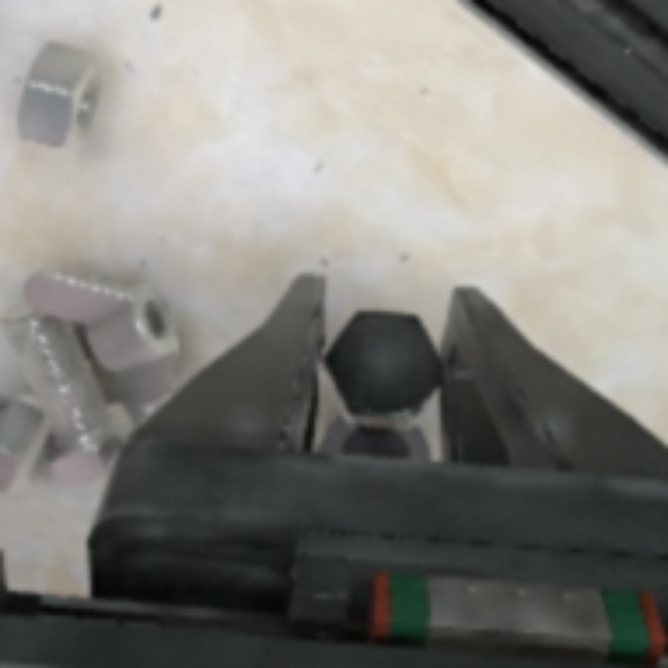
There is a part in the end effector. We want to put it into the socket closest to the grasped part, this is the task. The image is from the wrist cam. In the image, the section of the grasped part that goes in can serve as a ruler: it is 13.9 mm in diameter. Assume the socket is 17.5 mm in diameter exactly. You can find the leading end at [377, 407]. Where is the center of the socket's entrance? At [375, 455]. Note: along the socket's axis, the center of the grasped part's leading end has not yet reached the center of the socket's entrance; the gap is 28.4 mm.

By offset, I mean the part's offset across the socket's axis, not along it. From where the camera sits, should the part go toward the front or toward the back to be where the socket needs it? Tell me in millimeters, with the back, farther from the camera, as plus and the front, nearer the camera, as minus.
+2.4 mm

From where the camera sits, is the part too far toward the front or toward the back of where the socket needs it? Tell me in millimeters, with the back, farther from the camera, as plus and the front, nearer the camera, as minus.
-2.4 mm

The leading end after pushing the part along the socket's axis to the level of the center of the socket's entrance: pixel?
[366, 462]

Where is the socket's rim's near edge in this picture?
[369, 488]

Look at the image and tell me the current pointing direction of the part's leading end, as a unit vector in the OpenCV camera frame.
[-0.02, 0.50, 0.87]

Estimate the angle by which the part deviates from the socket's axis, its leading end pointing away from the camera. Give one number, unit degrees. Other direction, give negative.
14

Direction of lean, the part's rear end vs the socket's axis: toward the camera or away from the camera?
Toward

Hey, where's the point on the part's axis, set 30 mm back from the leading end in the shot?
[384, 369]

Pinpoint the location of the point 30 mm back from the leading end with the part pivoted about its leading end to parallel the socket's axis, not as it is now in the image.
[391, 335]

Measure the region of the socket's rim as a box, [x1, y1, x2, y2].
[340, 423, 410, 489]

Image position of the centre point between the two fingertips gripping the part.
[385, 313]
